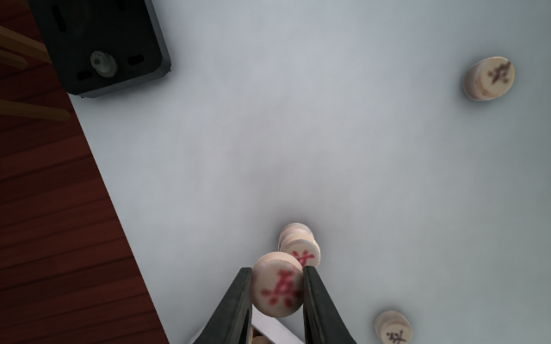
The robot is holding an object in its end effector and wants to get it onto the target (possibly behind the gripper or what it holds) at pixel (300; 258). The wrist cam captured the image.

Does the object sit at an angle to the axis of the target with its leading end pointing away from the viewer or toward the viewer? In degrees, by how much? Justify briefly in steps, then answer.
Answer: If it were straight, the object would be seen about 36° from end-on
It's seen about 26° from end-on
Its rear end leans 36 - 26 = 10° toward the viewer, so its leading end points away from the viewer
Final answer: 10 degrees away
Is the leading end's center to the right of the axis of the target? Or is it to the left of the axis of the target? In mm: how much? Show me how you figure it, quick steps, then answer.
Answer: Leading end at [277, 277], target at [300, 258]
Gap along the axis ≈ 30.6 mm
Pushed straight on, it lands at [277, 245]
Its miss has a component of 21.3 px to the left
Scale that way ≈ 1.57 px/mm
Offset = 21.3 / 1.57 = 13.6 mm
Final answer: 13.6 mm left
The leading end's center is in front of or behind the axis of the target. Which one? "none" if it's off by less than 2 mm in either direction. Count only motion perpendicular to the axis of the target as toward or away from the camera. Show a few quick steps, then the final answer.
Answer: Leading end at [277, 277], target at [300, 258]
Gap along the axis ≈ 30.6 mm
Pushed straight on, it lands at [277, 245]
Its miss has a component of 14.5 px toward the viewer
Scale that way ≈ 1.46 px/mm
Offset = 14.5 / 1.46 = 9.9 mm
Final answer: In front
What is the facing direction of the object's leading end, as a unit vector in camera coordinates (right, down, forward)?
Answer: [0.03, 0.03, 1.00]
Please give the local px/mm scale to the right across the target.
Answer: 1.6
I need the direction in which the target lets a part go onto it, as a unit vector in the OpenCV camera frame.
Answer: [0.02, -0.14, 0.99]
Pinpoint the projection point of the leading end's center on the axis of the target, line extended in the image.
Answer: [307, 294]
